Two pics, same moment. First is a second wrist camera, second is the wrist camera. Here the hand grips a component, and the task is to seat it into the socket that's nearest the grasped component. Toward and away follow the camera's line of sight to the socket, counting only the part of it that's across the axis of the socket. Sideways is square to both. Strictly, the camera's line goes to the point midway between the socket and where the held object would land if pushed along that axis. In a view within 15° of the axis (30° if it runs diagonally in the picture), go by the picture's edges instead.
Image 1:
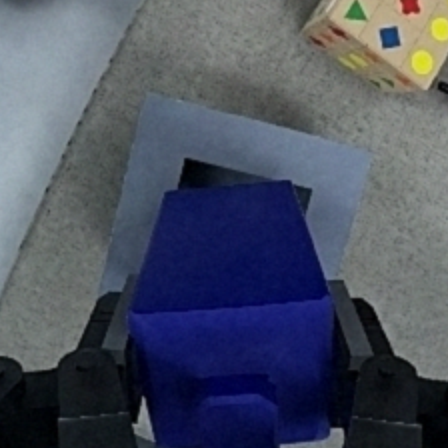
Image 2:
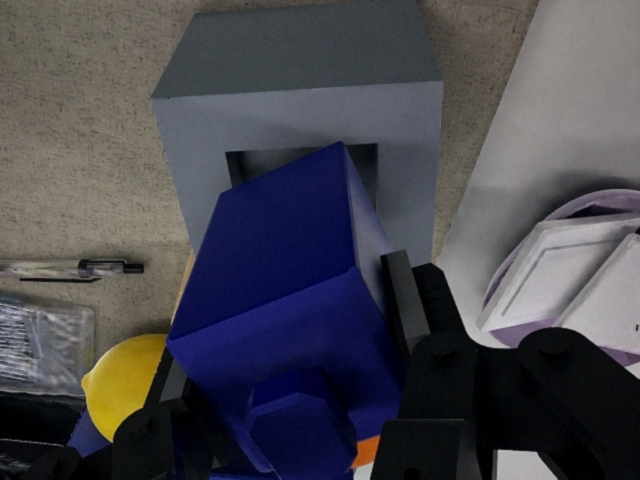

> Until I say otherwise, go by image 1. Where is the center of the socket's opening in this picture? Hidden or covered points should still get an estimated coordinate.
[233, 237]

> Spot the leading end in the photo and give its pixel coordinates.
[233, 242]

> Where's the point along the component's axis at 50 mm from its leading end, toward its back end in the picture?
[235, 320]

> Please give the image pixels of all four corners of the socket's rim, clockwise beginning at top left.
[184, 156], [313, 188], [277, 310], [153, 283]

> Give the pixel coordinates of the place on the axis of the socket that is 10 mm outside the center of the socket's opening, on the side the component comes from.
[235, 244]

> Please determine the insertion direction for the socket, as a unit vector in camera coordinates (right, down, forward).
[-0.05, -0.09, 0.99]

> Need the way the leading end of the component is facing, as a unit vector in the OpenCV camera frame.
[0.03, -0.27, 0.96]

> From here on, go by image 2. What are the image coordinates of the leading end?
[308, 222]

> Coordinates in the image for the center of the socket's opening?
[307, 208]

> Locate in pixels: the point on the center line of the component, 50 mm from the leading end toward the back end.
[305, 309]

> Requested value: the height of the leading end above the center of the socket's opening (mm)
8 mm

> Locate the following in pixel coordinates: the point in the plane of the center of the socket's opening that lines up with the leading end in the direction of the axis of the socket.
[309, 208]

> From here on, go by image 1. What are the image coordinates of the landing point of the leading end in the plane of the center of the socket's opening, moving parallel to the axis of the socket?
[231, 237]

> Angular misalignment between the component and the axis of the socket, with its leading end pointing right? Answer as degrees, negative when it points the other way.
+8.1

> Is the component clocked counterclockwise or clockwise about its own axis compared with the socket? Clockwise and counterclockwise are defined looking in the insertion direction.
counterclockwise

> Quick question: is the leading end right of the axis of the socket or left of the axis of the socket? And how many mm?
left, 1 mm

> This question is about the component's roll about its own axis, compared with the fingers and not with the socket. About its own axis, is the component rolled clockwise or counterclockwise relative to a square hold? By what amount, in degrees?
counterclockwise, 7.1°

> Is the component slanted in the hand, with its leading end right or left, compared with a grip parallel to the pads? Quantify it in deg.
left, 0.1°

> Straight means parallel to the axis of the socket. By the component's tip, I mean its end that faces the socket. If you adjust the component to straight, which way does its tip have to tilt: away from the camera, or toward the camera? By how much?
Away from the camera, 8.2 degrees

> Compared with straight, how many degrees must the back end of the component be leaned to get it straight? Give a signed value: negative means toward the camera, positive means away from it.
-8.2°

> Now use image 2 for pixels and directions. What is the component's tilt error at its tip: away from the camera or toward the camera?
The tip is off by 11.5° away from the camera.
